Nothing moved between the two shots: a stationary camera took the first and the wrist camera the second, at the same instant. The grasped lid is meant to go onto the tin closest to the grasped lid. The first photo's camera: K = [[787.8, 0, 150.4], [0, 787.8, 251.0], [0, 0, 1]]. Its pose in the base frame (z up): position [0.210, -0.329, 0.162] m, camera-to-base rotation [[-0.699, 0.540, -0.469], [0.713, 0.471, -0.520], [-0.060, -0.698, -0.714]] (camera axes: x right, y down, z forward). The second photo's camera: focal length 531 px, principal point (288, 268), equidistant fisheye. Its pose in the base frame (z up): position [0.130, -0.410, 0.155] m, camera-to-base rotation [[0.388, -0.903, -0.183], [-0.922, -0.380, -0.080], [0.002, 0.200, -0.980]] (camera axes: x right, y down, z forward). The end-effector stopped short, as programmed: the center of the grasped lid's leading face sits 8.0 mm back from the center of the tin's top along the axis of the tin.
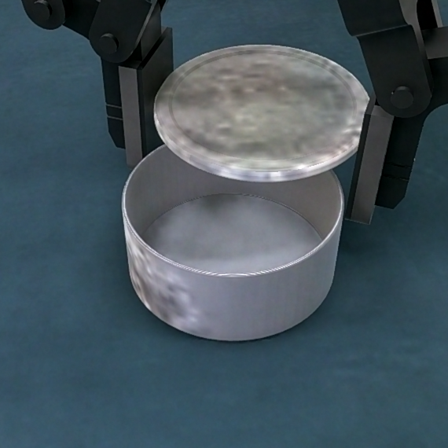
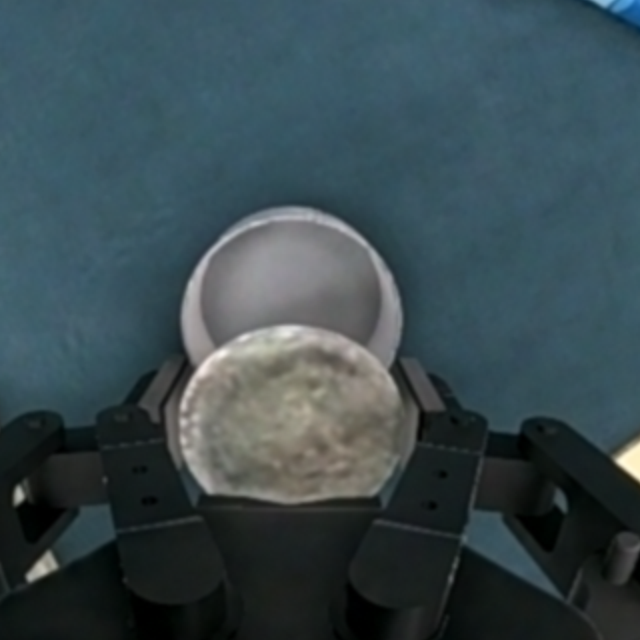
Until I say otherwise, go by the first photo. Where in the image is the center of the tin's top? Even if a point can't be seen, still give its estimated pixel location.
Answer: (231, 194)
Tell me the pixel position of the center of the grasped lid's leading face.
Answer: (260, 111)
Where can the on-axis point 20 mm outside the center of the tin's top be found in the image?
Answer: (232, 132)
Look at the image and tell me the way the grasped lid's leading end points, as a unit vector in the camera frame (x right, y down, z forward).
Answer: [0.05, 0.69, 0.72]
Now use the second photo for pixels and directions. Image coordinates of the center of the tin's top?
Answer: (291, 327)
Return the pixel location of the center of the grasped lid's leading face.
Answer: (291, 431)
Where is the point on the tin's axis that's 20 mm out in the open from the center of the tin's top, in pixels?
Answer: (292, 354)
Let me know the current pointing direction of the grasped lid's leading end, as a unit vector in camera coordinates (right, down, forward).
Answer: [0.02, -0.20, 0.98]
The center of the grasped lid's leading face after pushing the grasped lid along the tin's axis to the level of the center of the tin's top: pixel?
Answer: (291, 417)
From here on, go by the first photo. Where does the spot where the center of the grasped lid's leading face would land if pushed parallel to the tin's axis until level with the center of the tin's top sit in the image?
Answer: (259, 135)
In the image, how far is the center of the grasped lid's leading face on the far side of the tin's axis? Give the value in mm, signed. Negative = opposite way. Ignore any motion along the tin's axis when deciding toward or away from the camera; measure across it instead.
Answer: 25.2
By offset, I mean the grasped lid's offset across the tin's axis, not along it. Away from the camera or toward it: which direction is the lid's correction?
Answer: Toward the camera.
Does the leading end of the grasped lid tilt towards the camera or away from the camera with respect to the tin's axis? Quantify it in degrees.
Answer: 1 degree away
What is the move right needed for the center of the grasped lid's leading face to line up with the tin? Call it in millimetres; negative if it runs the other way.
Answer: -7.0
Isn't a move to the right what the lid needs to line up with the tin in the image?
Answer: No
